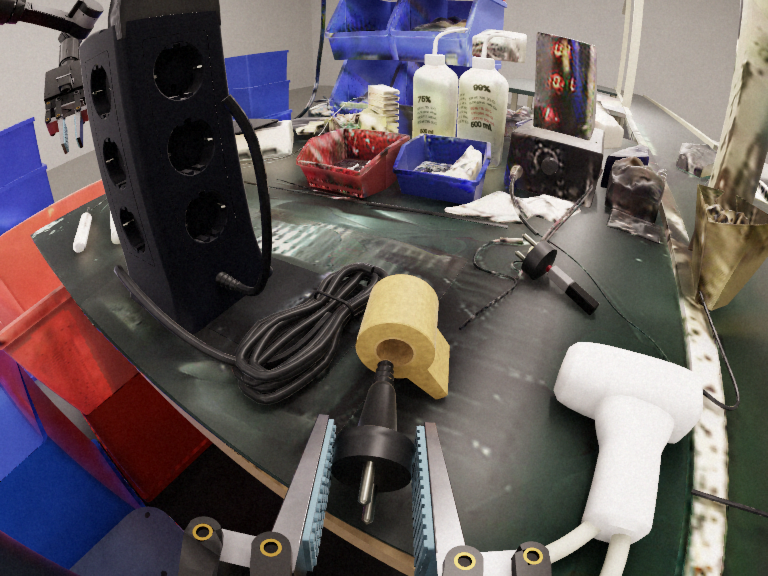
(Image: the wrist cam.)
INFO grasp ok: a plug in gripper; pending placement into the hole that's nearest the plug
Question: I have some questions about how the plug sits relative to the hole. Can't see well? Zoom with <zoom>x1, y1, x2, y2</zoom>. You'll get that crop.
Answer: <zoom>300, 320, 470, 490</zoom>
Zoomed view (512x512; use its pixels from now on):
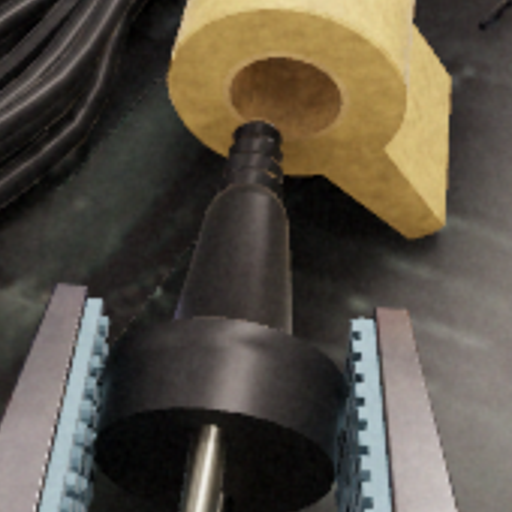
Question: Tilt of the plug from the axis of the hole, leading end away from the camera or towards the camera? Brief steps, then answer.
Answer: If it were straight, the plug would be seen about 48° from end-on
It's seen about 45° from end-on
Its rear end leans 48 - 45 = 3° towards the camera, so its leading end points away from the camera
So: Away
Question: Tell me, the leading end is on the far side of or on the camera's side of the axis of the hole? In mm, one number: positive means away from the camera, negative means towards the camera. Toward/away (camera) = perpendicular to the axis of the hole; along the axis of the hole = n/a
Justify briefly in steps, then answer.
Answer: Leading end at (259, 126), hole at (285, 98)
Gap along the axis ≈ 1.9 mm
Pushed straight in, it lands at (260, 118)
Its miss has a component of 24.4 px away from the camera
Scale that way ≈ 4.03 px/mm
Offset = 24.4 / 4.03 = 6.1 mm
So: 6.1
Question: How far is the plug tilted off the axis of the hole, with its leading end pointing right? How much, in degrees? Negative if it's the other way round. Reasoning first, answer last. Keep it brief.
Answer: Leading end at (259, 126)
50 mm back along its center line: (226, 376)
If it were straight, that would be at (206, 381)
The difference has a component of 18.1 px right
At about 7.17 px/mm, that's 18.1 / 7.17 = 2.5 mm
Its rear end leans asin(2.5 / 50) = 3° that way, so its leading end points left
So: -3
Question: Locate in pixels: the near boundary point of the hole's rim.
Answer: (293, 58)
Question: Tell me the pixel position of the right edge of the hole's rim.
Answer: (341, 108)
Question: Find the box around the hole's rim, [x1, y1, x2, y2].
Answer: [229, 57, 342, 136]
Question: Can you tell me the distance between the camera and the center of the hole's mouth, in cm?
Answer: 19.1 cm
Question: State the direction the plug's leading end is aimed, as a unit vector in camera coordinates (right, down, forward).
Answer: [0.10, -0.56, 0.83]
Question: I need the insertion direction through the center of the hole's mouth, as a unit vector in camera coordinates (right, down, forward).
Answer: [0.15, -0.59, 0.80]
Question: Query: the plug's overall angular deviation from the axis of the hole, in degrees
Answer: 4°
